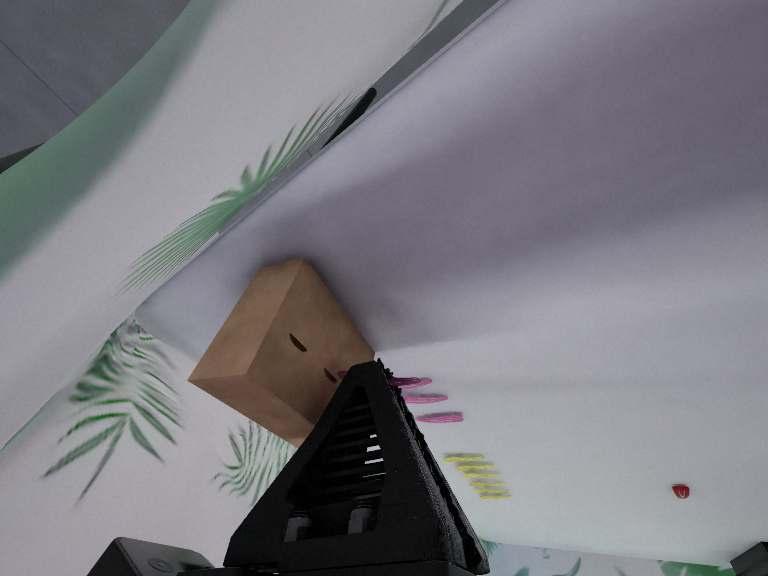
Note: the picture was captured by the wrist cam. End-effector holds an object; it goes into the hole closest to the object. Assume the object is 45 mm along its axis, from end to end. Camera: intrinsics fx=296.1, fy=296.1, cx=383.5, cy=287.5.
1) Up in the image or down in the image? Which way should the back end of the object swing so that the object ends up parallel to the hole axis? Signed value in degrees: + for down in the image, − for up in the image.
-7

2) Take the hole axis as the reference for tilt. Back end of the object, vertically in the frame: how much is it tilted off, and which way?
7°, down

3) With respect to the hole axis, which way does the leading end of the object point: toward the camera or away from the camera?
away

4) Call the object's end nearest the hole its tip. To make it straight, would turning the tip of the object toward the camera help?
Yes
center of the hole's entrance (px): (330, 376)
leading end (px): (338, 376)
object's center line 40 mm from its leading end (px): (410, 382)
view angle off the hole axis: 57°
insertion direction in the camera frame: [-0.91, 0.18, 0.36]
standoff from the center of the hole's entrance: 3.9 mm
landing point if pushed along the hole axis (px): (332, 377)
